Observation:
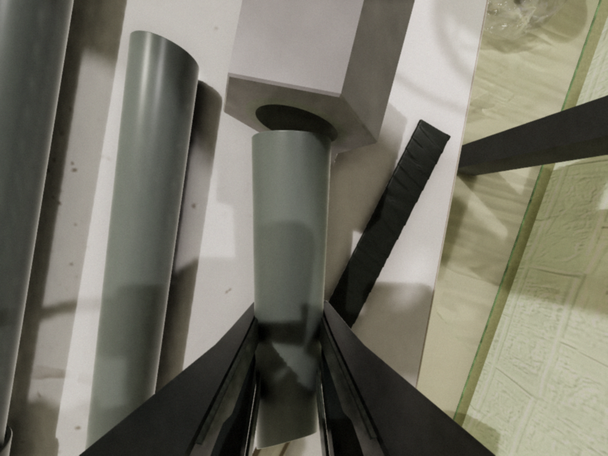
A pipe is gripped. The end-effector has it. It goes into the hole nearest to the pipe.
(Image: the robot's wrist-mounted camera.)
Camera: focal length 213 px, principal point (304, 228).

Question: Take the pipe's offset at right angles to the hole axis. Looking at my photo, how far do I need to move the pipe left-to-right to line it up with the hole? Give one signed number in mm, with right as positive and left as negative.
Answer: +1 mm
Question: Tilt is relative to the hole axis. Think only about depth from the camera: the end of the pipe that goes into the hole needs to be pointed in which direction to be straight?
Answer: Away from the camera
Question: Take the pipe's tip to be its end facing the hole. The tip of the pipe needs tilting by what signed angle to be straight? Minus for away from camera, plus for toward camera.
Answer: -4°
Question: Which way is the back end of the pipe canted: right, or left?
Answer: It's canted right.
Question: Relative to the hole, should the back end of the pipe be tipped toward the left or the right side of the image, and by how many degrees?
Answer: Toward the left side, 13 degrees
